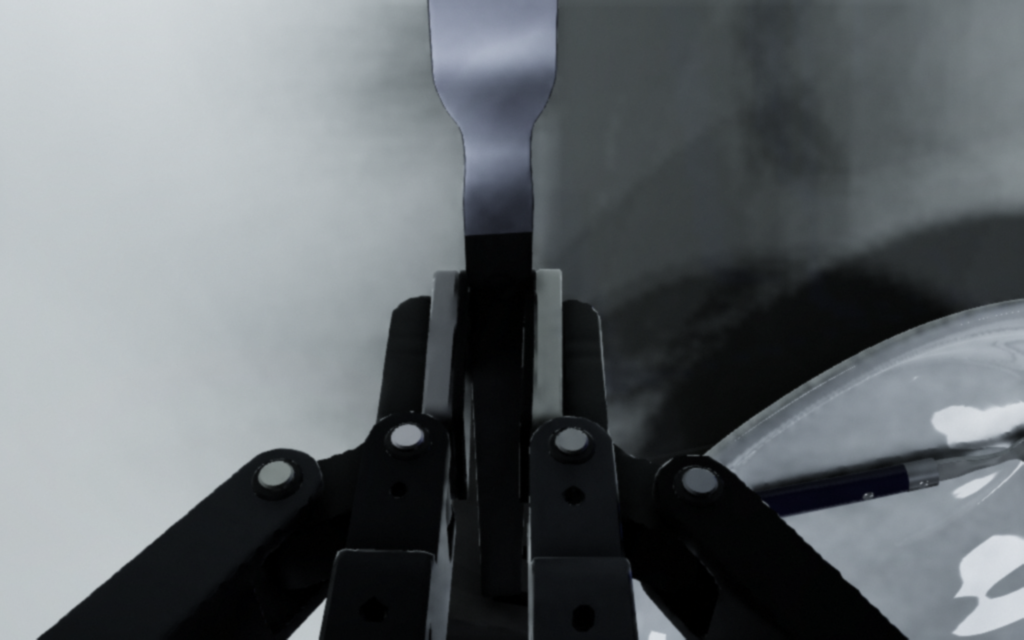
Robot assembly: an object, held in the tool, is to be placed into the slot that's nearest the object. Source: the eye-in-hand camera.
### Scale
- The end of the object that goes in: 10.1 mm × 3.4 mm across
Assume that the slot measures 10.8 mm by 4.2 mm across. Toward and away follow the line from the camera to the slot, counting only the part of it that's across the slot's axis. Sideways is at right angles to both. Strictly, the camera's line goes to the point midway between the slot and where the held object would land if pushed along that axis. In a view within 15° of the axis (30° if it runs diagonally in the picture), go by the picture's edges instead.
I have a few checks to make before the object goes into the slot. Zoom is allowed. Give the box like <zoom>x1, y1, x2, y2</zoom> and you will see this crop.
<zoom>430, 490, 580, 640</zoom>
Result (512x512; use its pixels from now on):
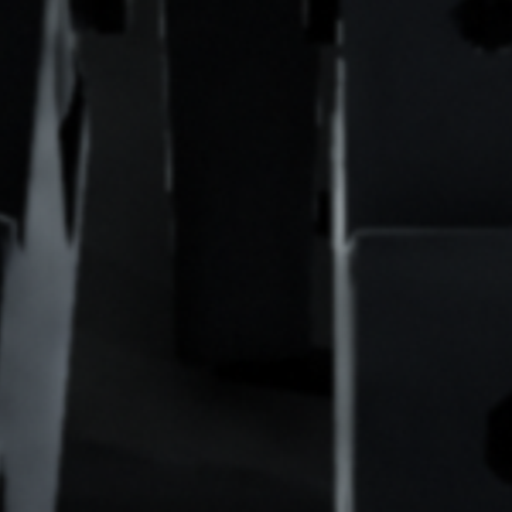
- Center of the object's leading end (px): [243, 354]
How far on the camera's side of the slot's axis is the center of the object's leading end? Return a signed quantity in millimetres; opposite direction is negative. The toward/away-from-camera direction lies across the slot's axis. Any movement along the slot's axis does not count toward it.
2.0
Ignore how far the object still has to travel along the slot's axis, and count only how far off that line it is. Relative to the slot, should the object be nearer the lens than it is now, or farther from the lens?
Farther
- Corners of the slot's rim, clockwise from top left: [216, 328], [354, 354], [354, 403], [213, 377]
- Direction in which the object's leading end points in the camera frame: [0.00, 0.75, 0.67]
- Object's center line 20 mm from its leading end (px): [242, 198]
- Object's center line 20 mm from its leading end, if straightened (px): [315, 202]
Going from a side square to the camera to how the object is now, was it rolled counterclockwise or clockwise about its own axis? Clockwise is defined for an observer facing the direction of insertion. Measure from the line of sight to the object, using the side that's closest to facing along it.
Counterclockwise
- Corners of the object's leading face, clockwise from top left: [176, 344], [306, 333], [310, 365], [179, 376]
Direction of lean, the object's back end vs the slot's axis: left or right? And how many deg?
14 degrees left
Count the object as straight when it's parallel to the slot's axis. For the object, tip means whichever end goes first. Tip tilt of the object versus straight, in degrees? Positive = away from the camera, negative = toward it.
+6°
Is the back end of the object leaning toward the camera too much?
Yes
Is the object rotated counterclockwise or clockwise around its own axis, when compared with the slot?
Counterclockwise
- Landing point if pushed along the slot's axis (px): [237, 366]
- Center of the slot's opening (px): [284, 365]
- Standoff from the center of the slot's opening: 1.6 mm
